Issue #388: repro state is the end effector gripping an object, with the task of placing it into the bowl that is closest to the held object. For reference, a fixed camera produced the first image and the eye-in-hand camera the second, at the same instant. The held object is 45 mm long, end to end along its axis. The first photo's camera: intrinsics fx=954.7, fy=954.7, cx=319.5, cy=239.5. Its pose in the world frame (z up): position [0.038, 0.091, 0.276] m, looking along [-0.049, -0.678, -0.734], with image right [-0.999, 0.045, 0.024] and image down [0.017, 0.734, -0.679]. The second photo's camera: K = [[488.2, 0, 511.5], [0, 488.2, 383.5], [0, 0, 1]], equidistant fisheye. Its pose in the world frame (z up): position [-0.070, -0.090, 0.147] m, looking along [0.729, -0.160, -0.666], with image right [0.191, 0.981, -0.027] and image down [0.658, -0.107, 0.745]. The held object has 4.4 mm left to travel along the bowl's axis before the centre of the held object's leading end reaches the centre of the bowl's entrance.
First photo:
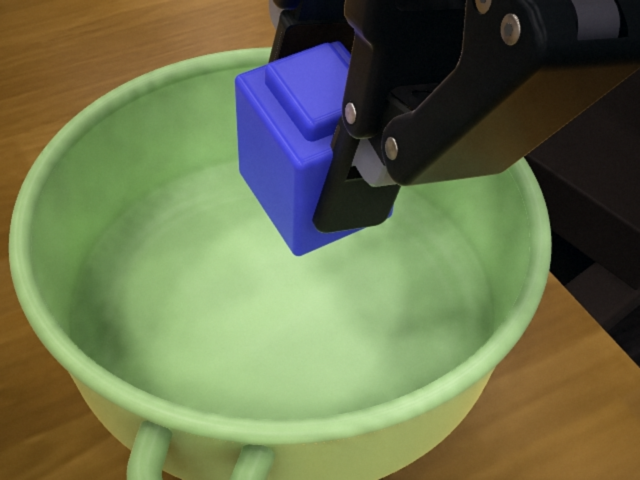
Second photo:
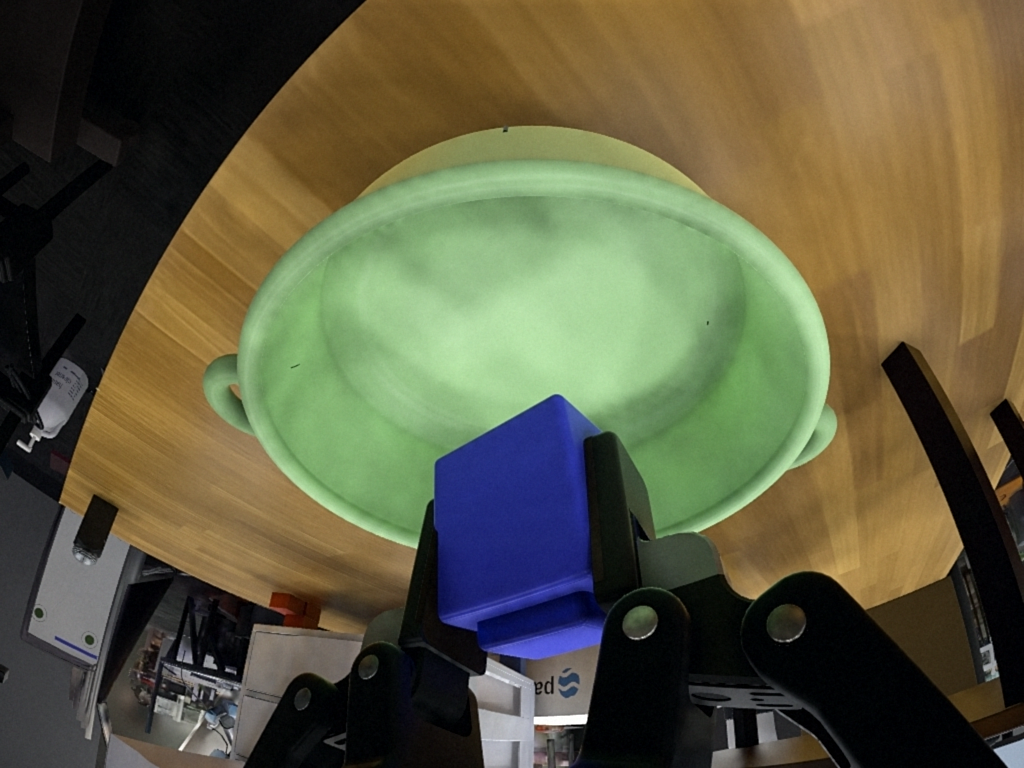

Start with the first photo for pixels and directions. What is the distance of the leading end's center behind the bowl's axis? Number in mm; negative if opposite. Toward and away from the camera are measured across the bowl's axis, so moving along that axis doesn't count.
-1.0
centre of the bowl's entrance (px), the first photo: (282, 202)
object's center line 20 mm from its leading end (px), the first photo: (316, 148)

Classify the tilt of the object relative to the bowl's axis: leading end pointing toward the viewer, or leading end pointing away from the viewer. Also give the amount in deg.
7° away

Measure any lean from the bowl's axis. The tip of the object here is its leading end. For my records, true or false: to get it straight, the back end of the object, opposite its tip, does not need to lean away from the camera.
False
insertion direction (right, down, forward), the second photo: [0.03, -0.75, 0.67]

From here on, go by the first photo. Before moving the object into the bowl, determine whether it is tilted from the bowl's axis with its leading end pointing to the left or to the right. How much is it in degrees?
1° left

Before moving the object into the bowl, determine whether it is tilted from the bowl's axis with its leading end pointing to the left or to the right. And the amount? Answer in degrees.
1° left
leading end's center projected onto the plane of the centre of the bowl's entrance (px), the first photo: (314, 205)
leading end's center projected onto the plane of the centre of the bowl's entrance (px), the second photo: (532, 440)
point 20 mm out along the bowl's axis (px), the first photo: (281, 151)
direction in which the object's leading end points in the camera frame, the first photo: [-0.04, 0.59, 0.81]
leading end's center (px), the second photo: (532, 455)

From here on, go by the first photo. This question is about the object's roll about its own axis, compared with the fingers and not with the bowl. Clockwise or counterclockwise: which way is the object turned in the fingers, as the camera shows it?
counterclockwise

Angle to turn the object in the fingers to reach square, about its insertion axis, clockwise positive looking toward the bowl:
+7°
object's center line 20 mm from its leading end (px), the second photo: (542, 531)
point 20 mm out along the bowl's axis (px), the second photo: (532, 531)
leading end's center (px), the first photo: (314, 194)
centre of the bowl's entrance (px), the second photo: (533, 461)

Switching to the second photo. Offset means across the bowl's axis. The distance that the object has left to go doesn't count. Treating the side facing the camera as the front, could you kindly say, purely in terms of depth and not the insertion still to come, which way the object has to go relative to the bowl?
Toward the back

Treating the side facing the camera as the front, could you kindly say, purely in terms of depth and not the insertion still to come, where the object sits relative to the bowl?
In front of it
